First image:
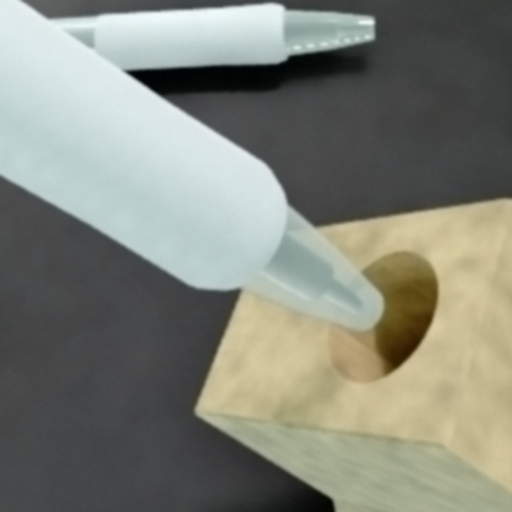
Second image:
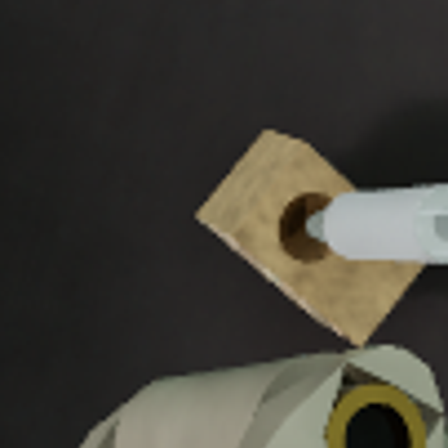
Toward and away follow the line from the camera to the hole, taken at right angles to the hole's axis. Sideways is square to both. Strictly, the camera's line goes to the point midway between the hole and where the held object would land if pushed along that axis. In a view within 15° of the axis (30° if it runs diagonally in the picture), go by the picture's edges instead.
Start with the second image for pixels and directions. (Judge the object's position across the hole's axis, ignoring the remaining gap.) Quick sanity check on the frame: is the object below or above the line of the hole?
Above
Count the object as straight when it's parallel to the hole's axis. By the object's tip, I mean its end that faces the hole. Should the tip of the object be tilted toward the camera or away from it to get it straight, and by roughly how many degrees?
Toward the camera, 7°
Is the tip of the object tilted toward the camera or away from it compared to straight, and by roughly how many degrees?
Away from the camera, 7°
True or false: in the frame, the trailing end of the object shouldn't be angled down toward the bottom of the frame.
False
